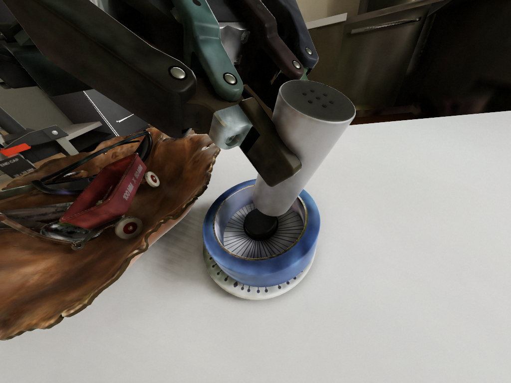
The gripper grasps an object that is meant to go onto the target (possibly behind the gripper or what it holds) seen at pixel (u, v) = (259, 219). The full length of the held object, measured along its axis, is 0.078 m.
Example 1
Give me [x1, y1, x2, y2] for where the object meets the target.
[130, 50, 360, 280]
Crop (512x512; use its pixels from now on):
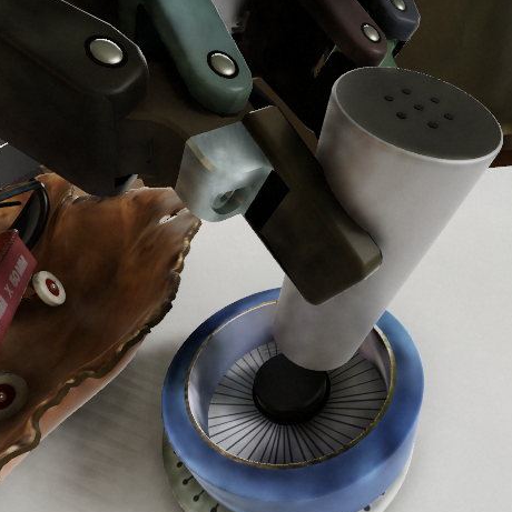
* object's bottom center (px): (315, 330)
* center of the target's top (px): (288, 377)
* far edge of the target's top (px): (284, 350)
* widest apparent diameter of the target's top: 72 px
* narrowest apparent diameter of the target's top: 58 px
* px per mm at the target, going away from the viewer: 2.0
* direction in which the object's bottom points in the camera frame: [-0.15, 0.54, 0.83]
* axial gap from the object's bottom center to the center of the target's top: 25.0 mm
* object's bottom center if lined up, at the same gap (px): (278, 336)
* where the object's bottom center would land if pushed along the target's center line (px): (321, 372)
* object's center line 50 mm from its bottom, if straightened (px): (297, 199)
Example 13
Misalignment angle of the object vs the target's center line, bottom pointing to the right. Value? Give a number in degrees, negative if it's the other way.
-16
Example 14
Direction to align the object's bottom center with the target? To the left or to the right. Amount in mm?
left, 13.6 mm
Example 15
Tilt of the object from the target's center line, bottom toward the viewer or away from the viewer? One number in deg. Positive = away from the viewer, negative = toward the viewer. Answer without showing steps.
16
